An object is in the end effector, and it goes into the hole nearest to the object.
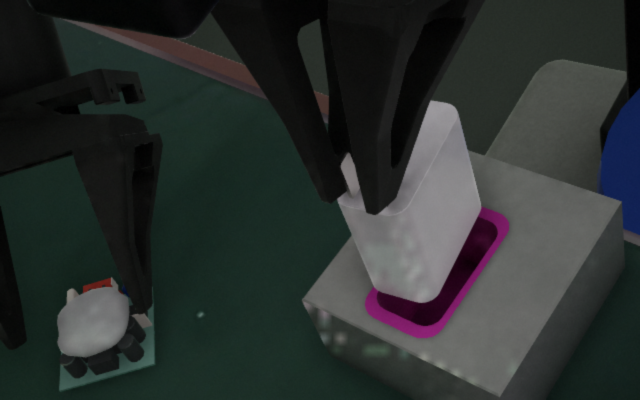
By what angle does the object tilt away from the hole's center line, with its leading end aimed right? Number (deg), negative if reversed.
1
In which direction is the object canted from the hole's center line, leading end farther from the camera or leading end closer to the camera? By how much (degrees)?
closer, 1 degree
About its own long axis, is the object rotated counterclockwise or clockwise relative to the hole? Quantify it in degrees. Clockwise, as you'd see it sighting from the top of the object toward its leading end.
counterclockwise, 8 degrees
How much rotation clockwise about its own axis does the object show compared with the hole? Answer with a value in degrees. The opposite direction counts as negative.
-8
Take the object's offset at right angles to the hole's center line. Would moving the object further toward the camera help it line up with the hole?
Yes
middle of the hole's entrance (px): (437, 264)
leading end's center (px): (427, 243)
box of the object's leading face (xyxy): [366, 185, 486, 307]
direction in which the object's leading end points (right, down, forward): [0.28, 0.63, 0.73]
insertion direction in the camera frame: [0.27, 0.63, 0.73]
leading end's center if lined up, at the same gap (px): (434, 253)
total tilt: 1 degree
